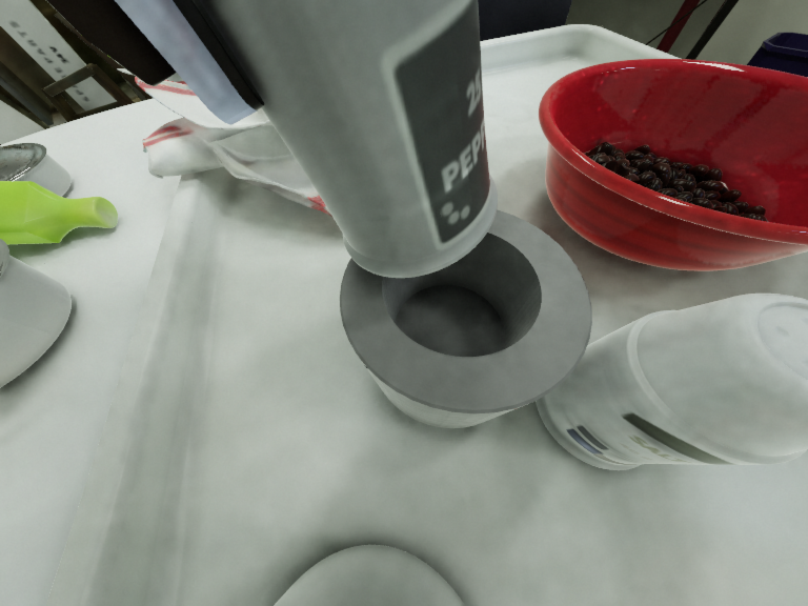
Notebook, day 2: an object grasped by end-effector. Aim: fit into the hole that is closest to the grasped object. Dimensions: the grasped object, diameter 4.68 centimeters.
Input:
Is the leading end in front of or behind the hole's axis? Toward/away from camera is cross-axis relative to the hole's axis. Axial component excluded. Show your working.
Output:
Leading end at [415, 214], hole at [458, 281]
Gap along the axis ≈ 14.8 mm
Pushed straight in, it lands at [416, 248]
Its miss has a component of 30.6 px away from the viewer
Scale that way ≈ 2.29 px/mm
Offset = 30.6 / 2.29 = 13.4 mm
Final answer: behind
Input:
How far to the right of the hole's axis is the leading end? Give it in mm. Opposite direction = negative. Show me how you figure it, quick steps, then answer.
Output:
Leading end at [415, 214], hole at [458, 281]
Gap along the axis ≈ 14.8 mm
Pushed straight in, it lands at [416, 248]
Its miss has a component of 44.9 px to the left
Scale that way ≈ 2.97 px/mm
Offset = 44.9 / 2.97 = 15.1 mm
Final answer: -15.1
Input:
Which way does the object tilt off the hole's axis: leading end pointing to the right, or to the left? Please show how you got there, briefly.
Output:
Leading end at [415, 214]
30 mm back along its center line: [376, 101]
If it were straight, that would be at [411, 90]
The difference has a component of 33.8 px to the left
At about 4.93 px/mm, that's 33.8 / 4.93 = 6.9 mm
Its top leans asin(6.9 / 30) = 13° that way, so its leading end points to the right
Final answer: right
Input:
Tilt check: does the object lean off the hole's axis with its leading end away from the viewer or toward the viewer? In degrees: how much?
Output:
away, 5°
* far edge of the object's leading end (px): [421, 164]
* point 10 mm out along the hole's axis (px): [463, 261]
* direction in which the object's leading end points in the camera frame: [0.30, 0.45, 0.84]
